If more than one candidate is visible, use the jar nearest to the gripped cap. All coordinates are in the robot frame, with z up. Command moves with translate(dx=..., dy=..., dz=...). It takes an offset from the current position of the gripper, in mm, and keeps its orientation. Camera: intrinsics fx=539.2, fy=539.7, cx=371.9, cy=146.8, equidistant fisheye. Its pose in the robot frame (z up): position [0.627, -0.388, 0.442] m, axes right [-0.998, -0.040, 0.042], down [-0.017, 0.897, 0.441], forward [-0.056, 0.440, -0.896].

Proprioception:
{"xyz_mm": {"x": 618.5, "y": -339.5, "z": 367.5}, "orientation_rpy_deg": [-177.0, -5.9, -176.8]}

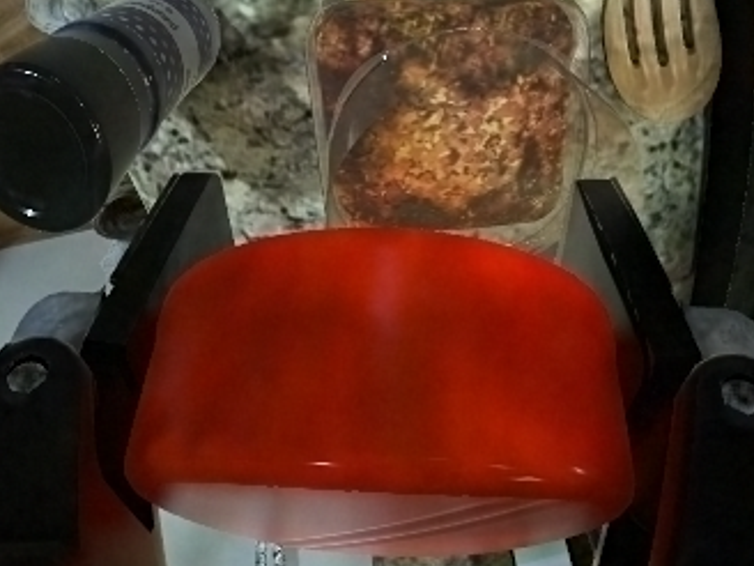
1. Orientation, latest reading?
[-177.0, -5.9, -176.8]
